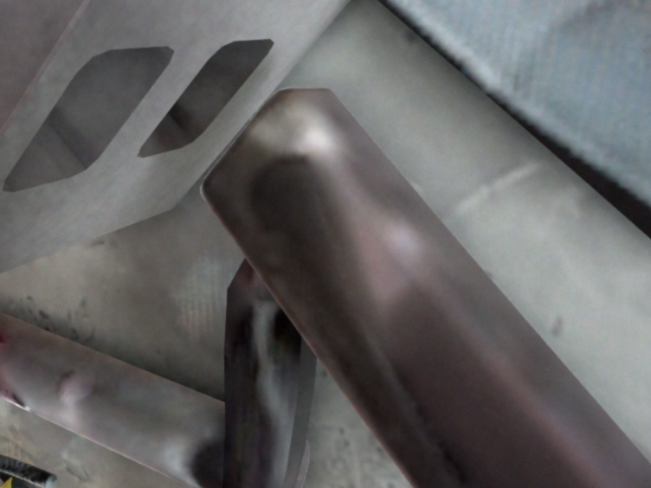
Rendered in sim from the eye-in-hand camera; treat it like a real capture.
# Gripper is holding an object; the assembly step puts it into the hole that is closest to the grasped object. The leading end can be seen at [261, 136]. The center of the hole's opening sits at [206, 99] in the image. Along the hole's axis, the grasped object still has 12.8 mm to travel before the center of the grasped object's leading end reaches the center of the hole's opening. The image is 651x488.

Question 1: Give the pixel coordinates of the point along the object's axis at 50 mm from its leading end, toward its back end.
[425, 337]

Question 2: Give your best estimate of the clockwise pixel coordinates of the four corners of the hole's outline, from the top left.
[222, 41], [281, 37], [193, 144], [128, 161]

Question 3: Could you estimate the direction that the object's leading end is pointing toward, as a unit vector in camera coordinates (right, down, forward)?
[-0.59, -0.74, 0.34]

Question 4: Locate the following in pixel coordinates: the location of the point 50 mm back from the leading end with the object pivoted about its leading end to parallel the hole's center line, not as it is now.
[433, 329]

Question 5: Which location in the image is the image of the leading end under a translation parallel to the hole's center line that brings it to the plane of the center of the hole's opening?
[221, 90]

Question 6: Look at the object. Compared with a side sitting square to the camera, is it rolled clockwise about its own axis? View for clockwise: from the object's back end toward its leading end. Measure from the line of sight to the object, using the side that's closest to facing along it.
no

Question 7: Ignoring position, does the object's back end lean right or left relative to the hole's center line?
left

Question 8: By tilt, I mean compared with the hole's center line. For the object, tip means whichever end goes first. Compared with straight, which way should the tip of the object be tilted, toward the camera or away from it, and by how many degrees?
Toward the camera, 7.3°

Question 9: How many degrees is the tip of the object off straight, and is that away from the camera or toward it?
7.3°, away from the camera

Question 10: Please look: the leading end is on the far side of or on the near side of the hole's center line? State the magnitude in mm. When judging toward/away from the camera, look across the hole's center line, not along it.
far side, 2.3 mm

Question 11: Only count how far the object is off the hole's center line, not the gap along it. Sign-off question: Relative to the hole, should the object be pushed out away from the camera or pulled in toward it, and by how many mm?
In toward the camera, 2.3 mm

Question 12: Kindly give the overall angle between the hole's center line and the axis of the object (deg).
7.7 degrees
